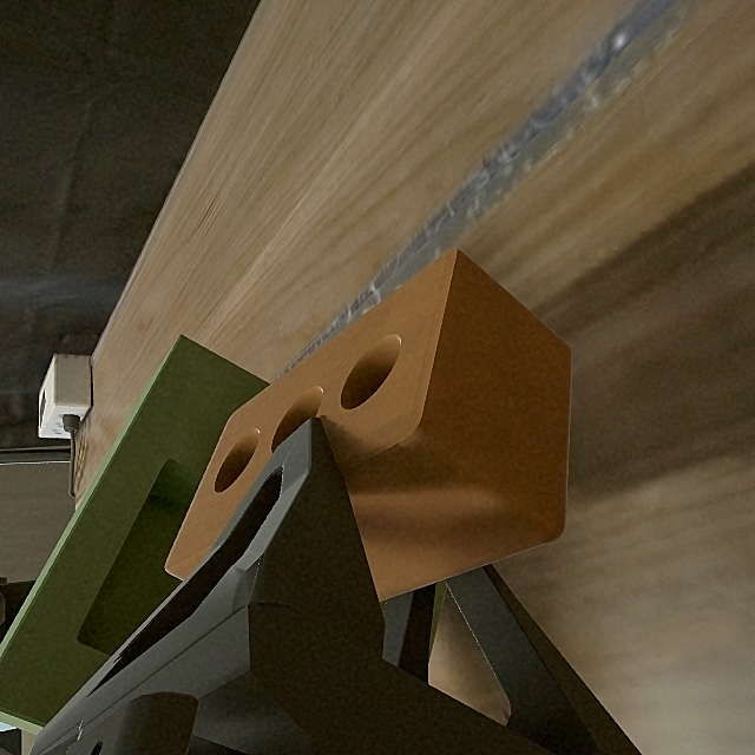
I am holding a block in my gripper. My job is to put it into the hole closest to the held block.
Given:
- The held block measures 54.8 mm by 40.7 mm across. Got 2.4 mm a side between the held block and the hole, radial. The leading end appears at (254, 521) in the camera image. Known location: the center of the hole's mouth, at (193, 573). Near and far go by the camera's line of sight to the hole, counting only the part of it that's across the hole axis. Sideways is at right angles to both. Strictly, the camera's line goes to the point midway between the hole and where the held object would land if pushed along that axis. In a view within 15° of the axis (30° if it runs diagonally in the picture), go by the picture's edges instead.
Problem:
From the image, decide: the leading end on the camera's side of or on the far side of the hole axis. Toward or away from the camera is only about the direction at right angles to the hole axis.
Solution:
Far side
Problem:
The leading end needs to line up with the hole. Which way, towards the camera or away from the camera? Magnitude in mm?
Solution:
Towards, 14.9 mm
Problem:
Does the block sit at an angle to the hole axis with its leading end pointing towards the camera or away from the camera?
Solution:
Towards
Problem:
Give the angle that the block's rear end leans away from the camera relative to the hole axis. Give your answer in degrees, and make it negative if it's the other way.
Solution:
11
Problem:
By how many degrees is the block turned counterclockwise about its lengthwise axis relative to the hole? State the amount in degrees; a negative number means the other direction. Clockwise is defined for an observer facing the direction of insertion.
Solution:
-1
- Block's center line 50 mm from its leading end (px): (360, 462)
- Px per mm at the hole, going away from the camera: 3.3
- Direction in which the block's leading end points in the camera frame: [-0.64, 0.41, 0.65]
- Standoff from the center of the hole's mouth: 24.1 mm
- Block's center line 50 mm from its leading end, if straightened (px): (328, 473)
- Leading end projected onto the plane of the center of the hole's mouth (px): (227, 538)
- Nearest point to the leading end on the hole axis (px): (218, 558)
